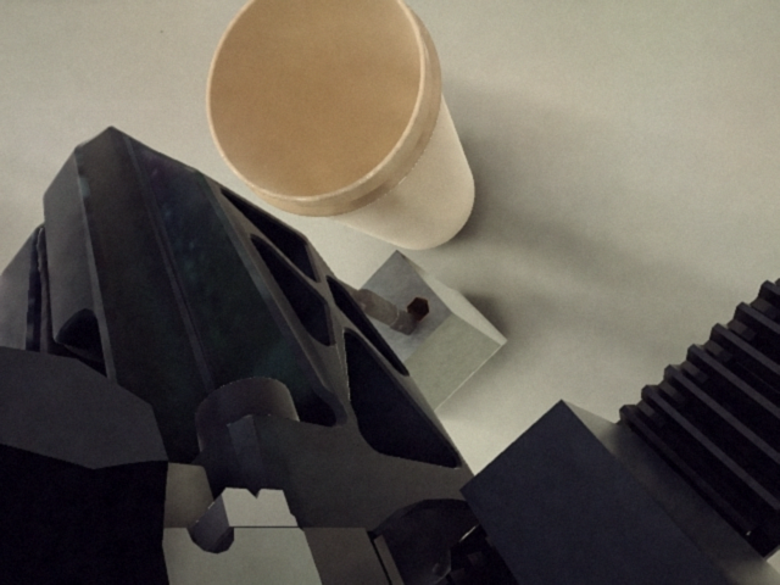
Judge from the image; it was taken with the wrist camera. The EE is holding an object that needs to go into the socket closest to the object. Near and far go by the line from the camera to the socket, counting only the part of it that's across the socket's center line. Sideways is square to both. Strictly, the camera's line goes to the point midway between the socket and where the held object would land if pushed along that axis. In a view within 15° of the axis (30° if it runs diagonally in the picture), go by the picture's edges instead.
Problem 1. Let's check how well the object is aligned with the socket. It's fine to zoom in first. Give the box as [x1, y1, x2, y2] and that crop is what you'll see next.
[320, 260, 450, 390]
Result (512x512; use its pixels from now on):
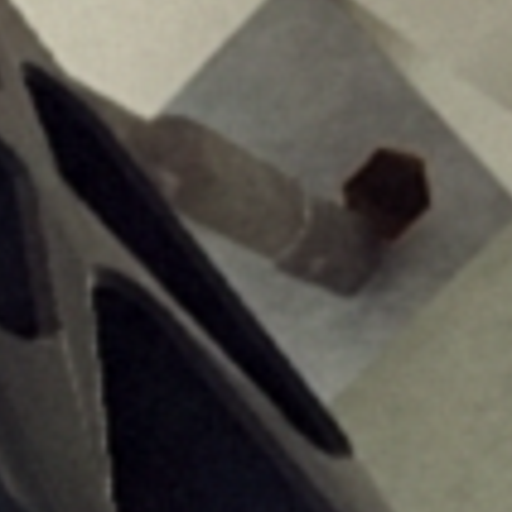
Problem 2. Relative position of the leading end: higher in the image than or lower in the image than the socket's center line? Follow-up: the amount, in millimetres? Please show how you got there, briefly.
Leading end at (349,260), socket at (386,194)
Gap along the axis ≈ 0.5 mm
Pushed straight in, it lands at (352,262)
Its miss has a component of 75.1 px toward the bottom of the picture
Scale that way ≈ 12.88 px/mm
Offset = 75.1 / 12.88 = 5.8 mm
So: lower, 5.8 mm
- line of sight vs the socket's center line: 34°
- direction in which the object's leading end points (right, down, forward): [0.53, 0.32, 0.79]
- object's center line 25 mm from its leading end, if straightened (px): (165,161)
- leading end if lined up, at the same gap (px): (383,192)
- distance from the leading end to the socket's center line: 5.8 mm
